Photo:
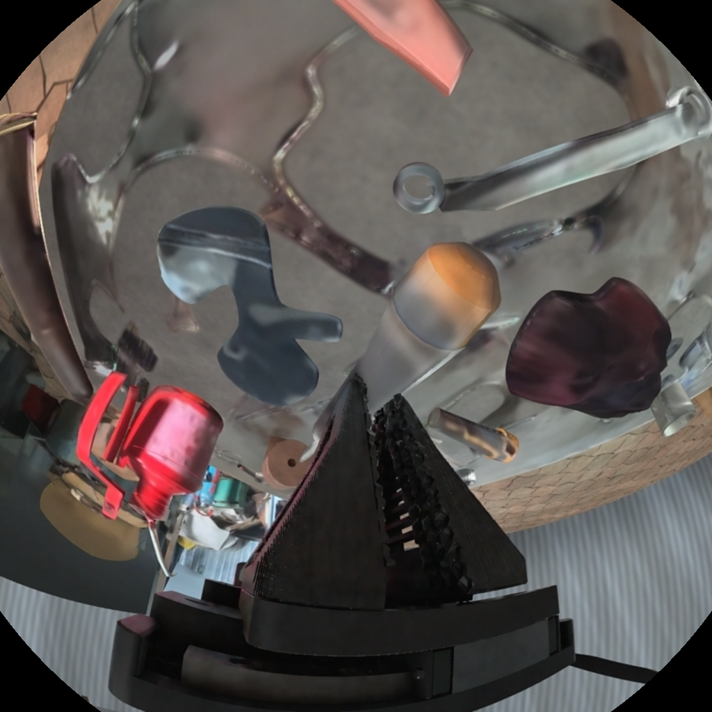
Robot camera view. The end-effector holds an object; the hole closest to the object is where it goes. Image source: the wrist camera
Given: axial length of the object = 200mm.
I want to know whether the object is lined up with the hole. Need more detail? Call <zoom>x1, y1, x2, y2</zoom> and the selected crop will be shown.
<zoom>240, 420, 340, 520</zoom>
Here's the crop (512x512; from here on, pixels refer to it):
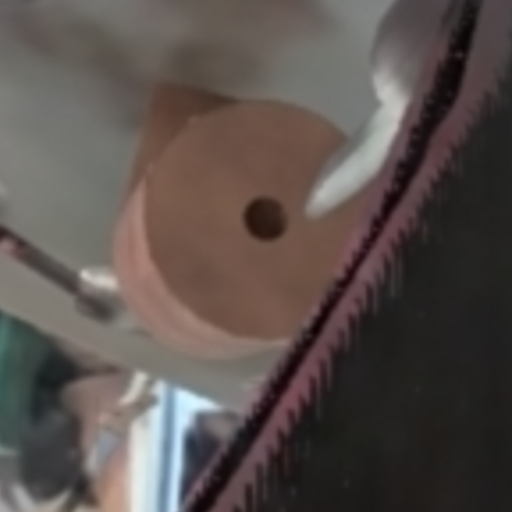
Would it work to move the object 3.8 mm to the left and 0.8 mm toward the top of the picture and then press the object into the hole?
No. Swing the object's back end 5 degrees toward the bottom of the picture, pivoting on its leading end. Then make that move, and slide it straight in.
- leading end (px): (312, 210)
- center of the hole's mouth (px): (265, 219)
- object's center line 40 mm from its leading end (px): (378, 142)
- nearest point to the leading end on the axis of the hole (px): (287, 202)
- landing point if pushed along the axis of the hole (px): (288, 226)
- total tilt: 5 degrees
